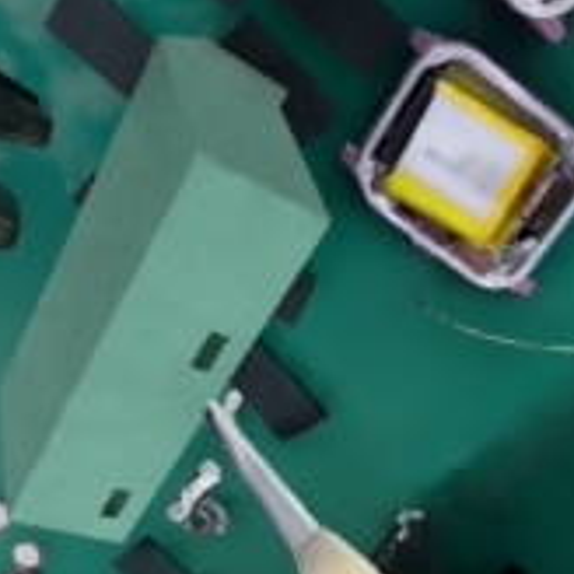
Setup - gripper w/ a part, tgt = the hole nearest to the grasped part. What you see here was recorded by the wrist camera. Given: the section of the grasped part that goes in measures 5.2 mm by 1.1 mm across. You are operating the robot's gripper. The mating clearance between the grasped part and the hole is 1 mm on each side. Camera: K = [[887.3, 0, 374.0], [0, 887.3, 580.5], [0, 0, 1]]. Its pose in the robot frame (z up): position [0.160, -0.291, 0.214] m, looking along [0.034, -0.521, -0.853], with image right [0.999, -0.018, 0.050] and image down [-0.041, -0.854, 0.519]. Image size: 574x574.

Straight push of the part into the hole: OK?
No. Tilt the part's tail end 17° to the left and 5° nearer to the camera, pivoting on its leading end. Twist it 8° anticlockwise, as seen from its tail end. Move the part 2 mm to the right and 6 mm nearer to the camera. Then slide it straight in.
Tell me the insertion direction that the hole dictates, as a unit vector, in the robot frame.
[-0.23, 0.37, -0.90]
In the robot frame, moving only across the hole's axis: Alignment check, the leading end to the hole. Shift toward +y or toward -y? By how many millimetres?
+y, 6 mm
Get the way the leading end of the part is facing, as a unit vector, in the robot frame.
[-0.50, 0.39, -0.77]
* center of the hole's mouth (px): [209, 352]
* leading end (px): [208, 406]
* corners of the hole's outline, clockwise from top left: [211, 330], [230, 337], [207, 373], [189, 366]
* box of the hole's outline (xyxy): [189, 330, 230, 373]
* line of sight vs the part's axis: 49°
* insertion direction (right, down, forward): [-0.28, -0.78, 0.57]
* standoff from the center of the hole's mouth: 5 mm
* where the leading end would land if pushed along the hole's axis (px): [203, 386]
